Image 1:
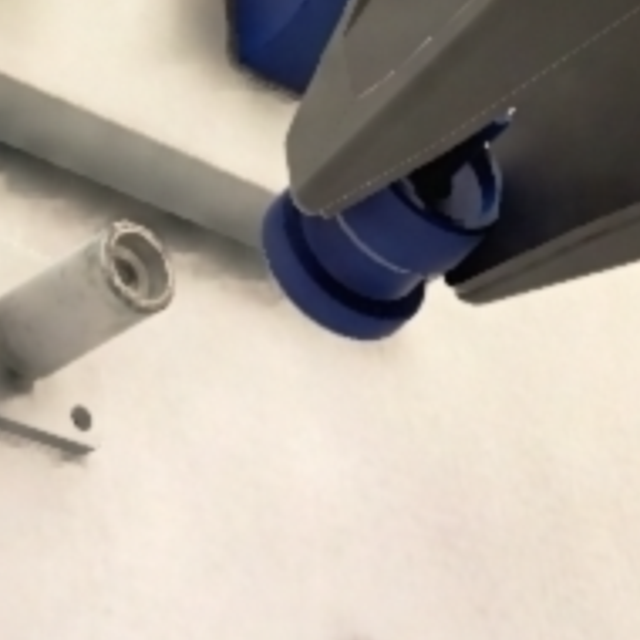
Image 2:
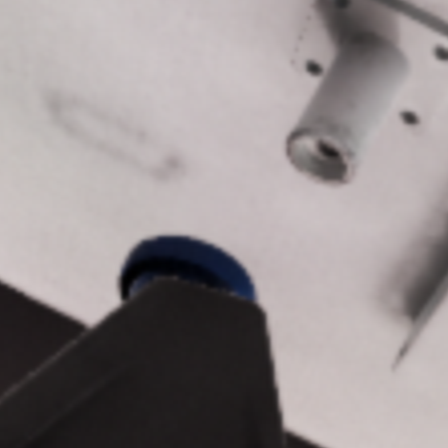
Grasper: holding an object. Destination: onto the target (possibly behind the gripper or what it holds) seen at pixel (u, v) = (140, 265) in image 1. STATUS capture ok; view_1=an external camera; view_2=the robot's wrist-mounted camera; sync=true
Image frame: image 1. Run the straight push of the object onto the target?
No. Tilt the object's rear end 12° toward the bottom of the picture and 3° to the far side, pivoting on its leading end. Move the object 8 mm toward the top of the picture and 1 mm to the near side. Then slide it straight on.
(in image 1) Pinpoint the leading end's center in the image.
[333, 268]
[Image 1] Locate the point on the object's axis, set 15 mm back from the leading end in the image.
[441, 159]
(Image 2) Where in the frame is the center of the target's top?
[319, 161]
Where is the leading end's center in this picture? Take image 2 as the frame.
[191, 280]
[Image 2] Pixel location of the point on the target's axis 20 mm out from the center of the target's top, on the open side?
[238, 305]
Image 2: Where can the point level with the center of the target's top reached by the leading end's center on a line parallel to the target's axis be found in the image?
[259, 164]
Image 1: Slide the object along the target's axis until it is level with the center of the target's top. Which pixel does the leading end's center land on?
[194, 347]
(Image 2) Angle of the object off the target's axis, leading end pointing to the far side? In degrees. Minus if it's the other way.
+10
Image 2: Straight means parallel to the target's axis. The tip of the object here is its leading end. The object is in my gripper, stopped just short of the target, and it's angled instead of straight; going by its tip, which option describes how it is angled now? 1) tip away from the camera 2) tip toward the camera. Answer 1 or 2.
1
